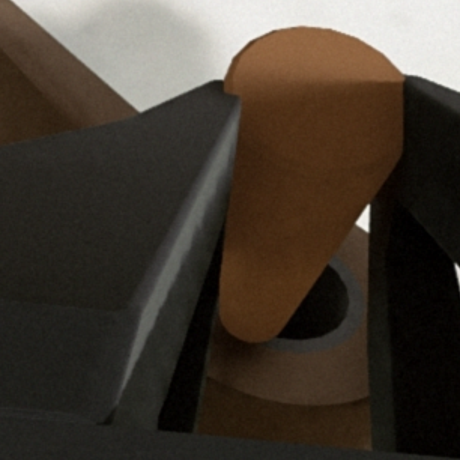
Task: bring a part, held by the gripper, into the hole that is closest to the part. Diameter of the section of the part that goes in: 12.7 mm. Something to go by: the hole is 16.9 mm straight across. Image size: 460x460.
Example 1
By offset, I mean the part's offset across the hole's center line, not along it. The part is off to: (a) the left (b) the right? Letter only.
a
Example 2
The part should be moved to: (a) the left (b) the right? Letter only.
b
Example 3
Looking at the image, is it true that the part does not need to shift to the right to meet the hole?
No
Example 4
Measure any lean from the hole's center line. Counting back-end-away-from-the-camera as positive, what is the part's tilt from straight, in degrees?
-16 degrees
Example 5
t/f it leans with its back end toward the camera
true
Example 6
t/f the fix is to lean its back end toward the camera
false
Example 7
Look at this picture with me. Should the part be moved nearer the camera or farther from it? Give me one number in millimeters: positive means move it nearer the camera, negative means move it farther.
-8.0 mm
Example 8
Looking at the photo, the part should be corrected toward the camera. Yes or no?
No
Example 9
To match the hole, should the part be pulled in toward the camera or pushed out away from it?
Pushed out
